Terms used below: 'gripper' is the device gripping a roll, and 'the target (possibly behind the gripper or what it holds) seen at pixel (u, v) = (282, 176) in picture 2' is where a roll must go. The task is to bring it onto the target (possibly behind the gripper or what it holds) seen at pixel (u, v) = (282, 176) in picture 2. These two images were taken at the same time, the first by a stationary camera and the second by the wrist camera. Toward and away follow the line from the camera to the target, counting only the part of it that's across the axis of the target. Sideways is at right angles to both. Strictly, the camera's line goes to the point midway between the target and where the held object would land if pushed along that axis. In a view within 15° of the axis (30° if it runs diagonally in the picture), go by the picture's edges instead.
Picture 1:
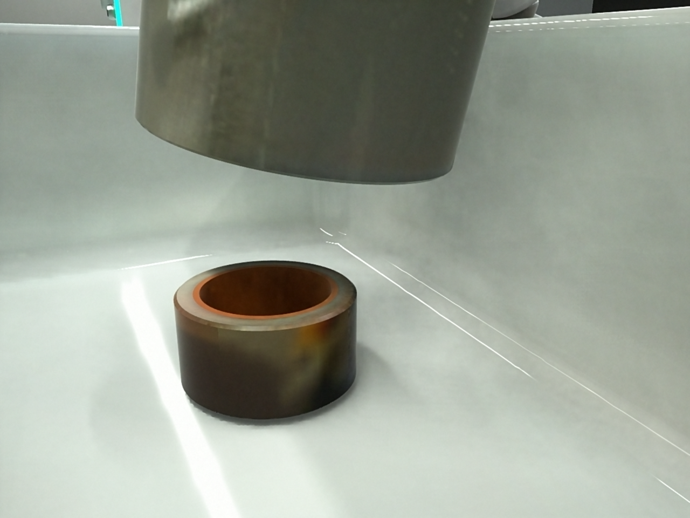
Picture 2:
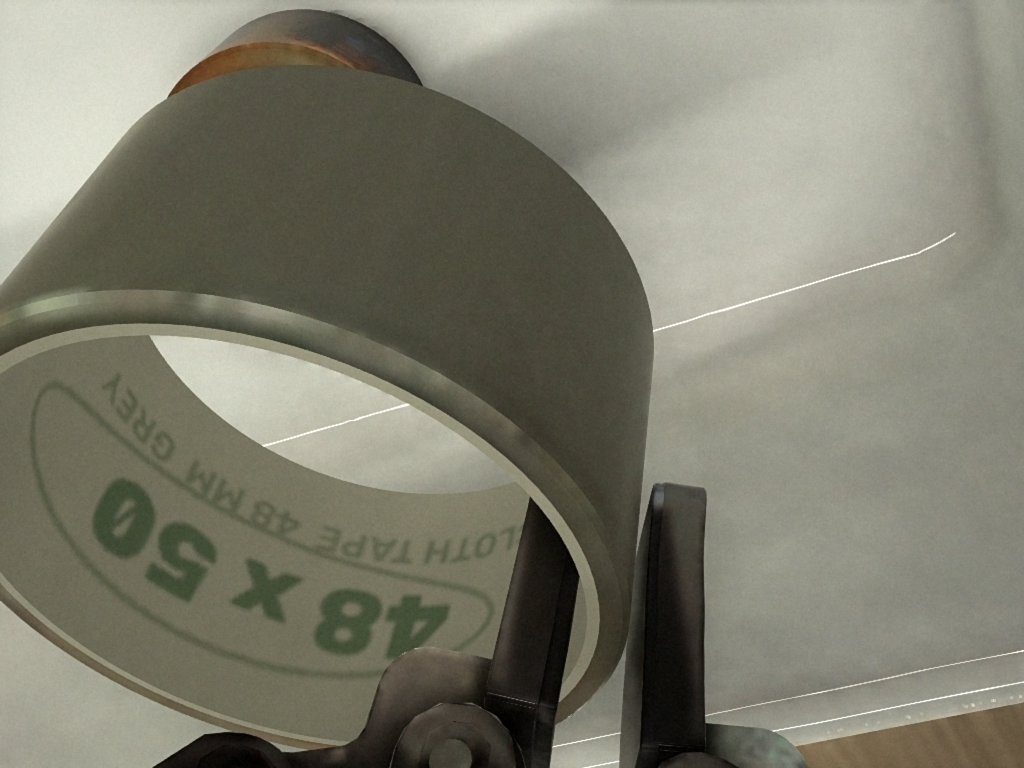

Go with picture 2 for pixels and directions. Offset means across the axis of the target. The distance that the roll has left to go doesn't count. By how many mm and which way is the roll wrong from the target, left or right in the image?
24 mm right
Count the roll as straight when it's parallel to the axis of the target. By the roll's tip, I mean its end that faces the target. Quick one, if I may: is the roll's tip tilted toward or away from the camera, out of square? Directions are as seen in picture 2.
Toward
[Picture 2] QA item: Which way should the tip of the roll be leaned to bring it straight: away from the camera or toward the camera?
The tip should be leaned 11° away from the camera.
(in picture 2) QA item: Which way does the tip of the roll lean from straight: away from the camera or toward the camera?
The tip leans 11° toward the camera.
